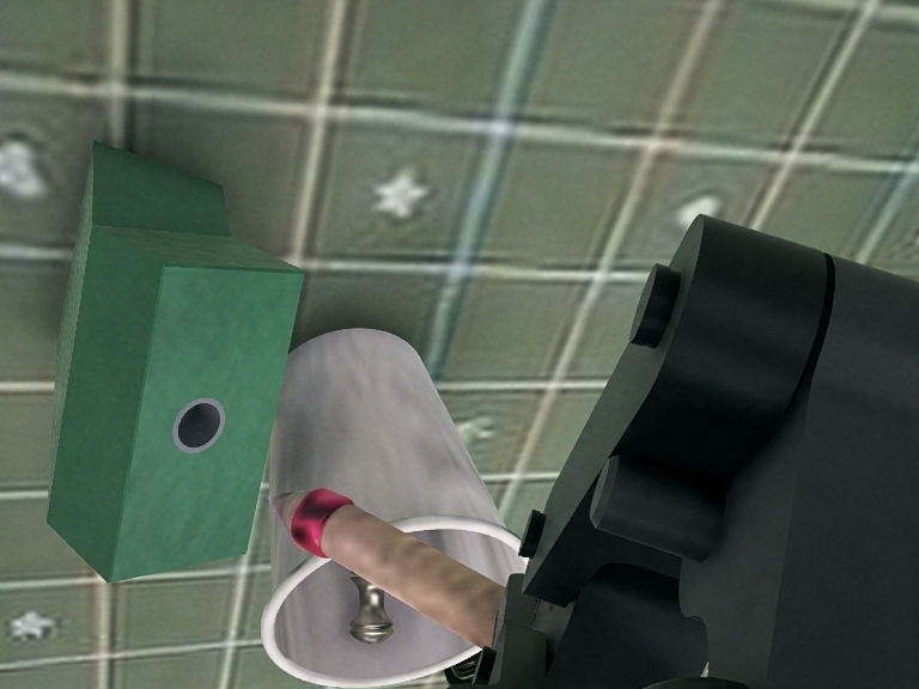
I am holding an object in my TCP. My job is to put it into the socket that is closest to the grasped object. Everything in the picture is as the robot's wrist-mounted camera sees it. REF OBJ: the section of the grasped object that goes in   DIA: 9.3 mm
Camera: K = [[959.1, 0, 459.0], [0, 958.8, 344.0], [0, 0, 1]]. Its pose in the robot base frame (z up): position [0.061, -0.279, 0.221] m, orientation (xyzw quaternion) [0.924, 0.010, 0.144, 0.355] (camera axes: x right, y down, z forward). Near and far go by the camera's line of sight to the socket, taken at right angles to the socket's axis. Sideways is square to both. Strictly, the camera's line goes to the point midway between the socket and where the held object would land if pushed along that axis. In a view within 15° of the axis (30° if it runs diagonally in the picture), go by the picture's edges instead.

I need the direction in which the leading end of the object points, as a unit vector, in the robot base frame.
[-0.58, -0.24, -0.78]

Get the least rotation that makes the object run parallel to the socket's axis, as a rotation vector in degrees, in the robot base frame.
[0, -6, 2]

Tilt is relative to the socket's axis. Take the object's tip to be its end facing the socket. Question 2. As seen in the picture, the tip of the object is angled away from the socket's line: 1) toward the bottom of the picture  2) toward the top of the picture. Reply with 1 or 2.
1

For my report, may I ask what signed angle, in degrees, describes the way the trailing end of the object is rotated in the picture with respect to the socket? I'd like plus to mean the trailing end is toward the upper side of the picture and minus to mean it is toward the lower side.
+5°

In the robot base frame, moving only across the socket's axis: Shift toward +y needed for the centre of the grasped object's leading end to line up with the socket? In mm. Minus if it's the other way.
+2

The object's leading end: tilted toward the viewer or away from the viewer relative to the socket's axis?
Toward

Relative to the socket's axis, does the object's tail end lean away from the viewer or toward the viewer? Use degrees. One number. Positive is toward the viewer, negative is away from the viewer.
-4

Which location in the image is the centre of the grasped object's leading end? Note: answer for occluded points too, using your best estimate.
x=269, y=496

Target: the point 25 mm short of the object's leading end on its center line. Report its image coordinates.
x=362, y=547

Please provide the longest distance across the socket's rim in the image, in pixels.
49 px

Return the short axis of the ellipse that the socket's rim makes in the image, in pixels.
37 px

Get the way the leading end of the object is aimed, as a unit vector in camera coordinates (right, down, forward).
[-0.79, -0.29, 0.55]

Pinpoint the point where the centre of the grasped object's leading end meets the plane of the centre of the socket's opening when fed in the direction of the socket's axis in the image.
x=190, y=438
